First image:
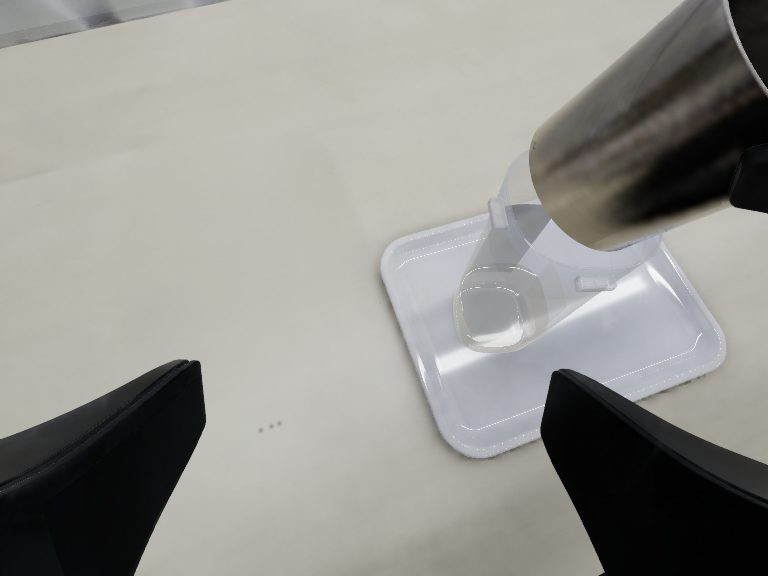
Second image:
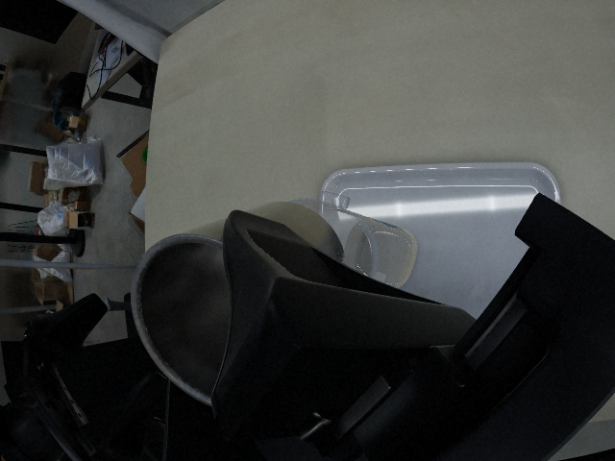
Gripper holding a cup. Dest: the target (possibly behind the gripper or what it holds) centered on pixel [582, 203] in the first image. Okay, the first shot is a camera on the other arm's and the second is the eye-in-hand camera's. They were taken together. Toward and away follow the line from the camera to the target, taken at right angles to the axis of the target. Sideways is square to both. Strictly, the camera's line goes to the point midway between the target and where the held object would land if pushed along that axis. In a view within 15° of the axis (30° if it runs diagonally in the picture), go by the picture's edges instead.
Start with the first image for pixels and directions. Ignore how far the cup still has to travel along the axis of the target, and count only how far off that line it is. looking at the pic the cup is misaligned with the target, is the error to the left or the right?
to the left

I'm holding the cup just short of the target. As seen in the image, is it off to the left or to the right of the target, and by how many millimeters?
To the left, 3.6 mm

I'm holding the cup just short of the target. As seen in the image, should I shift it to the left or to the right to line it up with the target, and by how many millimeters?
To the right, 3.6 mm

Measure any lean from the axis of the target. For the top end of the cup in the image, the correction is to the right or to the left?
left

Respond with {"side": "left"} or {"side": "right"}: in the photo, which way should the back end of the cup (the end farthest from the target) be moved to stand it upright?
{"side": "left"}

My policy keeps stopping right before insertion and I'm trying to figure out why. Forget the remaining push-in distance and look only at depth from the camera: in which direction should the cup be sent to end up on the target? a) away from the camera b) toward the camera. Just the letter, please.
a
